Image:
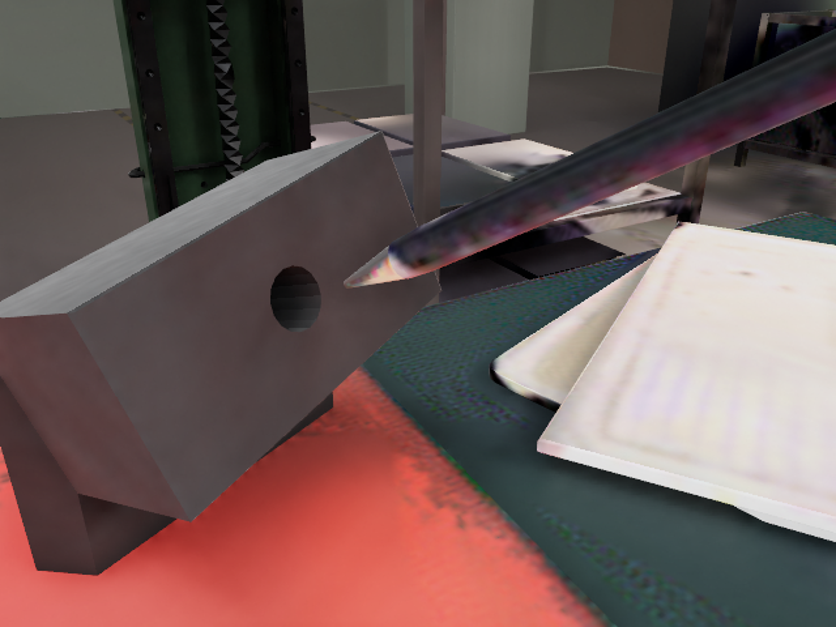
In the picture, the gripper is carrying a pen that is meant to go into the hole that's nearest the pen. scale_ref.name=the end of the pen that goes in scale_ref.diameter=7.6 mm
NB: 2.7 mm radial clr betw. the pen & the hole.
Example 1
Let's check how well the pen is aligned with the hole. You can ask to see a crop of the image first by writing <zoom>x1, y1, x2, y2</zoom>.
<zoom>160, 170, 450, 460</zoom>
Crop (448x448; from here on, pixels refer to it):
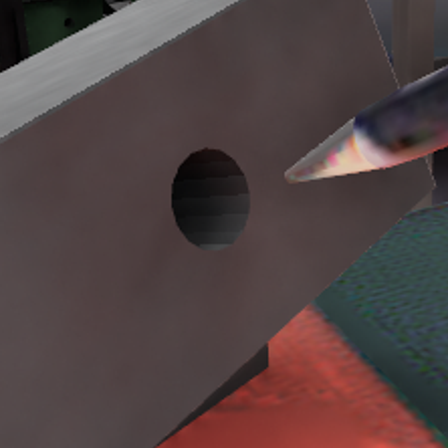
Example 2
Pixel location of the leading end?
[289, 177]
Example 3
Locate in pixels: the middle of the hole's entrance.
[211, 199]
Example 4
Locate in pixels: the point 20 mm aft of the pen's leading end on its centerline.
[414, 120]
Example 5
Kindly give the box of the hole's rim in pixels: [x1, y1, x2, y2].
[171, 148, 249, 250]
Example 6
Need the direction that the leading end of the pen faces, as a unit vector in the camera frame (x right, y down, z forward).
[-0.76, 0.29, 0.59]
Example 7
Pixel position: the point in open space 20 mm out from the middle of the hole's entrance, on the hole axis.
[327, 191]
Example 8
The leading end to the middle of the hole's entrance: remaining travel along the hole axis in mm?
11 mm
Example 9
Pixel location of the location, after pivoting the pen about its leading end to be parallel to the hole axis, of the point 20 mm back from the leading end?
[417, 166]
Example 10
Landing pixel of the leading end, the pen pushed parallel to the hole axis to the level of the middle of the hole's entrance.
[229, 182]
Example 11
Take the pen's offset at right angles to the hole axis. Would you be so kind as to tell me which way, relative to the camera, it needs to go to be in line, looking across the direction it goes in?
Toward the camera
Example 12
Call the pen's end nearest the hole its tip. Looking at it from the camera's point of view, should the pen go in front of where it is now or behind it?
front
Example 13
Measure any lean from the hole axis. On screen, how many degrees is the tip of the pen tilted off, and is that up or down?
15°, down
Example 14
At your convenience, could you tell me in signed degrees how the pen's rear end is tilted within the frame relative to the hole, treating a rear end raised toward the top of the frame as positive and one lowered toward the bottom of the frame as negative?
+15°
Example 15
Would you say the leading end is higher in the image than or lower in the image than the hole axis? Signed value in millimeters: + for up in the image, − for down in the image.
2
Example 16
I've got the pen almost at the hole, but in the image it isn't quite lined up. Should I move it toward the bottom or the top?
bottom
